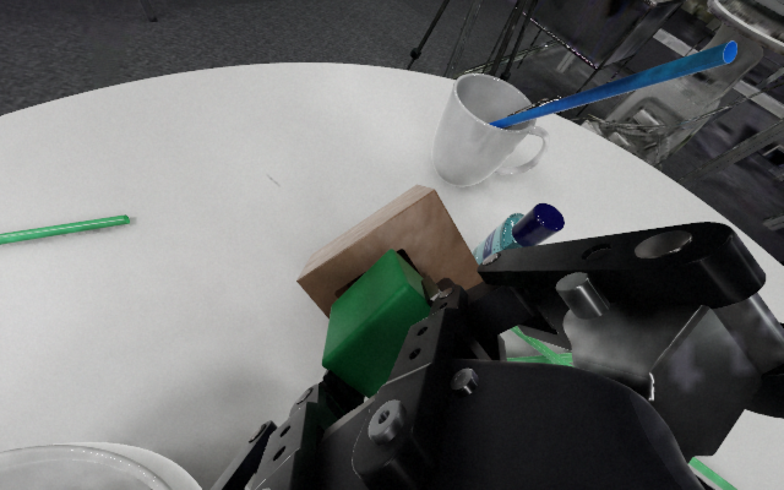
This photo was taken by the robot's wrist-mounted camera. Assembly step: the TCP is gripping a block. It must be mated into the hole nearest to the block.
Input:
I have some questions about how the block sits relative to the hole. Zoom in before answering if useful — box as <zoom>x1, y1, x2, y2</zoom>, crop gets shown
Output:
<zoom>270, 150, 500, 380</zoom>
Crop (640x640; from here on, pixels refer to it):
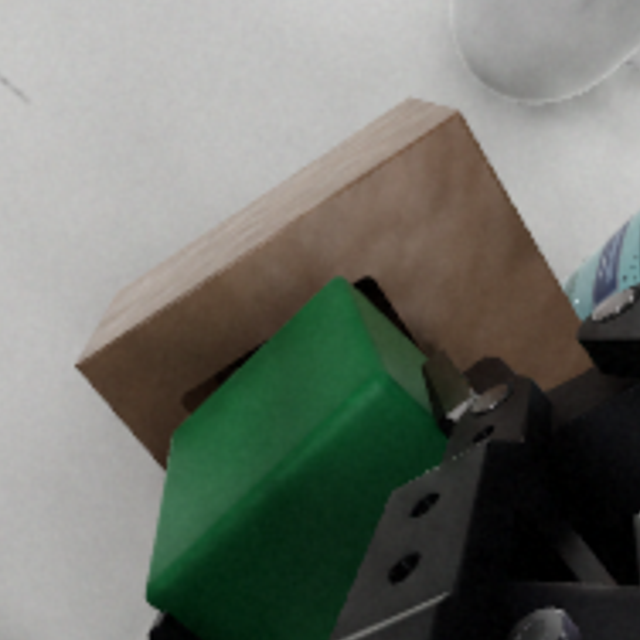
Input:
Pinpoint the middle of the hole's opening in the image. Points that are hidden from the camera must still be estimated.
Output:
(335, 421)
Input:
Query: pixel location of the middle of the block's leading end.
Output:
(334, 425)
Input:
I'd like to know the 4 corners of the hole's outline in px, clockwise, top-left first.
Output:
(176, 398), (370, 272), (483, 441), (304, 554)
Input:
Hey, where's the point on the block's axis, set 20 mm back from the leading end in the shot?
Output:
(347, 476)
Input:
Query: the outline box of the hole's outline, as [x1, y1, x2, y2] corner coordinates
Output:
[176, 272, 483, 554]
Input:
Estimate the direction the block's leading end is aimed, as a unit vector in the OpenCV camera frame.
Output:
[-0.13, -0.28, 0.95]
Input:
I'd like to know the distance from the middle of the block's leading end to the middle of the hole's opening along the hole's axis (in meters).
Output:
0.0074 m
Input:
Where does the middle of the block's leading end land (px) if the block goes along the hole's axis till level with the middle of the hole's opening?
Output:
(331, 409)
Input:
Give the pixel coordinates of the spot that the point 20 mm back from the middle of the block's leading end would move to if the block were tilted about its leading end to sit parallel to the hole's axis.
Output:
(345, 475)
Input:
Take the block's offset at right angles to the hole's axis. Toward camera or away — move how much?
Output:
3.1 mm away from the camera.
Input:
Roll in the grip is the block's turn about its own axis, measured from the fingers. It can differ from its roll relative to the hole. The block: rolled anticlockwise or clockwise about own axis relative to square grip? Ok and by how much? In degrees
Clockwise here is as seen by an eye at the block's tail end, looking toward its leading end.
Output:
Anticlockwise, 7 deg
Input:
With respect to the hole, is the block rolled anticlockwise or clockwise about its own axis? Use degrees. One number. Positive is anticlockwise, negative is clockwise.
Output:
+11
